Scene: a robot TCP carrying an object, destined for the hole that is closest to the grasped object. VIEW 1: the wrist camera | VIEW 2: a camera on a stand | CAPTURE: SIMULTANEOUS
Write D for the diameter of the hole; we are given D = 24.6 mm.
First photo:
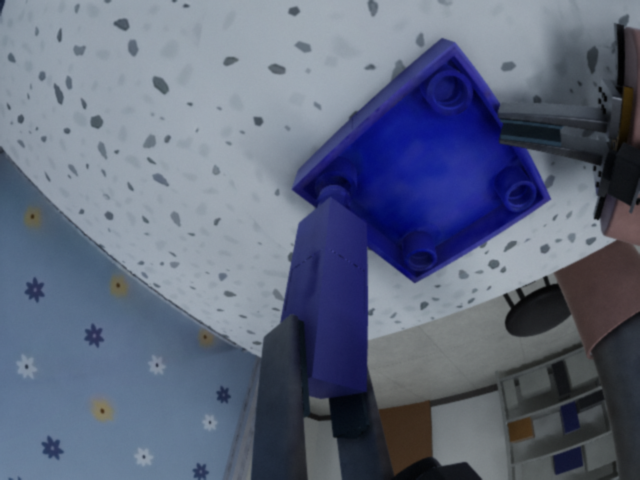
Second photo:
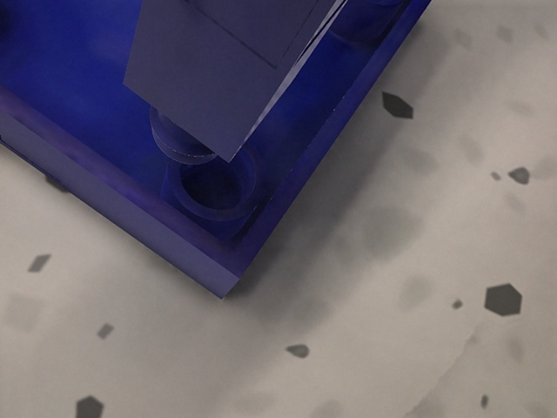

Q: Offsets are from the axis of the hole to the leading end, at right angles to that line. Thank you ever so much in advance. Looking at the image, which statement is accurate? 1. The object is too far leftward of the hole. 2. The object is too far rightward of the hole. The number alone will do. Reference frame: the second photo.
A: 1

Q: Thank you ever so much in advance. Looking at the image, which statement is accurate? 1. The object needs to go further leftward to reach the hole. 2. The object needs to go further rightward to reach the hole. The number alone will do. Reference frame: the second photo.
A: 2

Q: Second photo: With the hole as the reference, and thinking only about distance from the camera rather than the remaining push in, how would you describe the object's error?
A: Closer to the camera than the target

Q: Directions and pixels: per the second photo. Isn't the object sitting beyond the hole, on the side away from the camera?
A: No

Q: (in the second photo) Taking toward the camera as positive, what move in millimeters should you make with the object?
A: -5.2 mm

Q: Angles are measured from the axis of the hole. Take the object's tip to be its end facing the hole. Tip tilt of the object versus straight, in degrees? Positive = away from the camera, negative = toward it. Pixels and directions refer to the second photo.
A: -3°

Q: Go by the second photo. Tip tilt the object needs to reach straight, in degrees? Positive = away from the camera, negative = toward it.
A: +3°

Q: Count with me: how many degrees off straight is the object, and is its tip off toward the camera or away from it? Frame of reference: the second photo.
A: 3 degrees, toward the camera.

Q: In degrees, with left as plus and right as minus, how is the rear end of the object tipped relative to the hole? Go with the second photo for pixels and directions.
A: -4°

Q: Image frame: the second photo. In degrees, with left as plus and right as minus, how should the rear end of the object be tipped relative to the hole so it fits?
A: +4°
